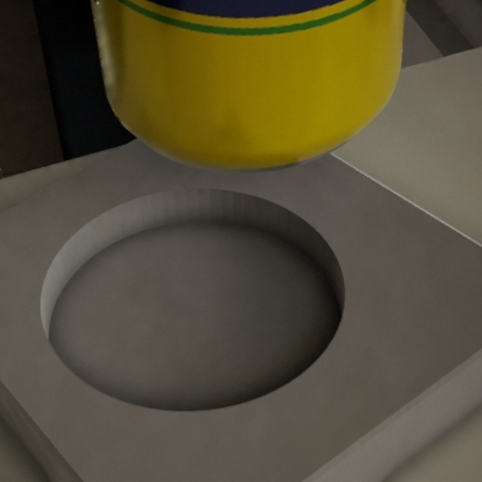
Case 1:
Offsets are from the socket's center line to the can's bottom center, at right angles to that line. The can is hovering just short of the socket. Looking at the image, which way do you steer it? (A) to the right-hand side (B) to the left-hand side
B
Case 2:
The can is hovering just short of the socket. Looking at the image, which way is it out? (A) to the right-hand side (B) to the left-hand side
A
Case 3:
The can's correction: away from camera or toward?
Toward the camera.
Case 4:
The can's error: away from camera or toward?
Away from the camera.
